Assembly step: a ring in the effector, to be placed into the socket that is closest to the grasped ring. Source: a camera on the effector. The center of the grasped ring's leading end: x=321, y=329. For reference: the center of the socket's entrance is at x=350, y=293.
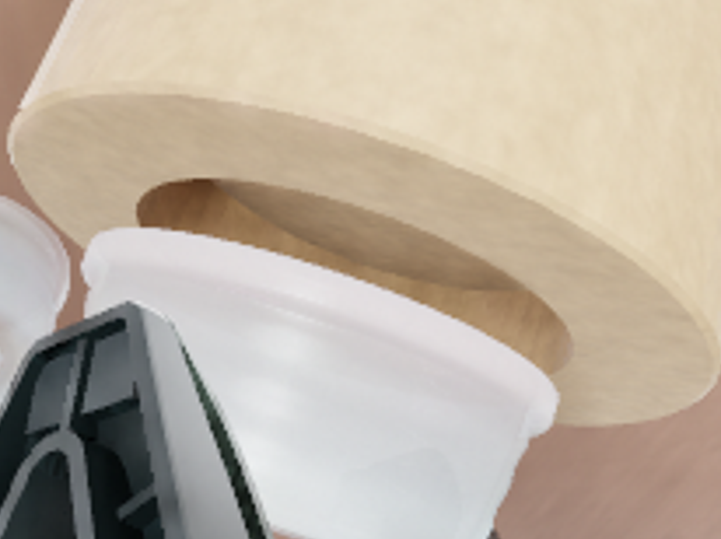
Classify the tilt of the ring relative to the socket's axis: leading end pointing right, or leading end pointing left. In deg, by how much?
Left, 1°
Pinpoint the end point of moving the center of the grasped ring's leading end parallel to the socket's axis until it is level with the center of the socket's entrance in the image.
x=345, y=263
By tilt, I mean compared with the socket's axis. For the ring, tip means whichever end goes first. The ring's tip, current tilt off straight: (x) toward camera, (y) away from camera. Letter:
x
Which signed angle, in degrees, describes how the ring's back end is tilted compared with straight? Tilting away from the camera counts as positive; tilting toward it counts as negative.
+4°
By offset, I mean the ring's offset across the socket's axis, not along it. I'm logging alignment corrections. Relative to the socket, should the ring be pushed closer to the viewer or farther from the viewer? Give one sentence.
It should be pushed farther from the viewer.
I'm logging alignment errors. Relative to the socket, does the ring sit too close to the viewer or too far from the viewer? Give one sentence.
It sits too close to the viewer.
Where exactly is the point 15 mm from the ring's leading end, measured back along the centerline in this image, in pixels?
x=266, y=486
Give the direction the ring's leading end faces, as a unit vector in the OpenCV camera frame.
[0.33, -0.90, 0.28]
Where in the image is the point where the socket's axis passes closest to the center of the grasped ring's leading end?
x=328, y=354
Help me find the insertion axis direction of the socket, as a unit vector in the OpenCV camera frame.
[0.34, -0.87, 0.35]
